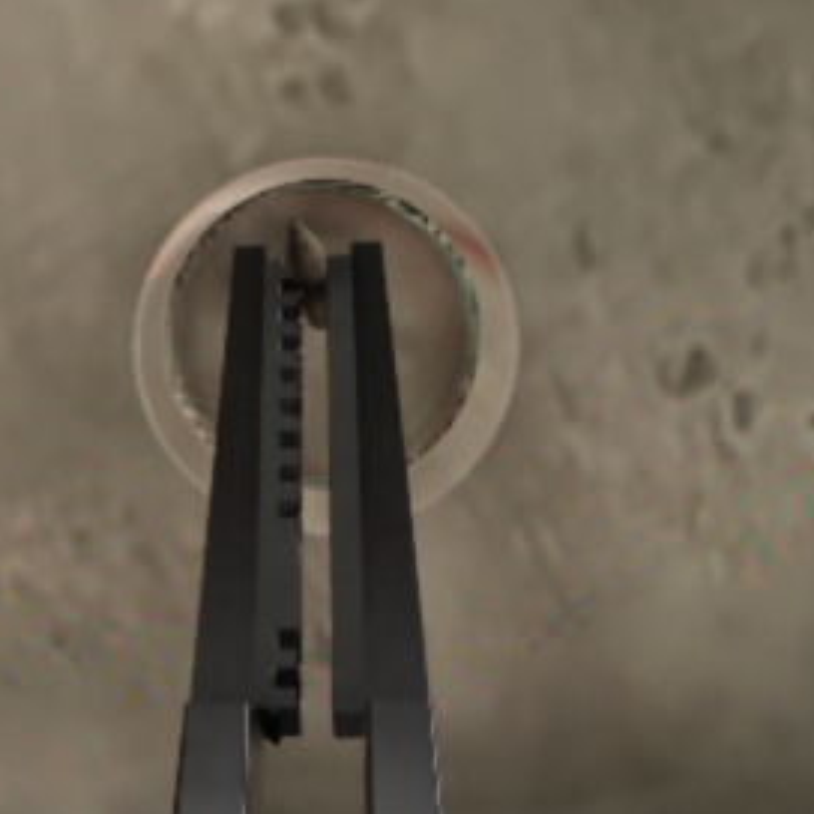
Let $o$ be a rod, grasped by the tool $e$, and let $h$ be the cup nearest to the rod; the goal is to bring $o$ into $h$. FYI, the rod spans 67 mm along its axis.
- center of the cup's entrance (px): [326, 347]
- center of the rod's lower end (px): [321, 316]
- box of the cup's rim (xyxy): [140, 163, 511, 528]
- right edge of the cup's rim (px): [513, 343]
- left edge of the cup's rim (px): [138, 346]
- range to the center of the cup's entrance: 17.6 cm
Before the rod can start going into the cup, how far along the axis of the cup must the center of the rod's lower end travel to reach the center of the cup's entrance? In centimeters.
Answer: Hard to tell from nearly end-on: about 0 to 1.8 cm. A look from the side would help.
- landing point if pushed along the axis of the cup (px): [321, 315]
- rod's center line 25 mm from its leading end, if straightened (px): [325, 325]
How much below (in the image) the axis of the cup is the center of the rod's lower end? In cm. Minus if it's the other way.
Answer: -0.5
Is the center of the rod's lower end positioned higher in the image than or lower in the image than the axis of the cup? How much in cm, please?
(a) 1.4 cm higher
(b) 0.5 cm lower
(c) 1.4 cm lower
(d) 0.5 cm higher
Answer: d
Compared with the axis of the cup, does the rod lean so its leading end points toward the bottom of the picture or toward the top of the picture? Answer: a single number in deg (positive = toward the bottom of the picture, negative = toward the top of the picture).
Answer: 10
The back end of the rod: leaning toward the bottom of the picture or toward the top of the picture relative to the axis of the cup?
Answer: up
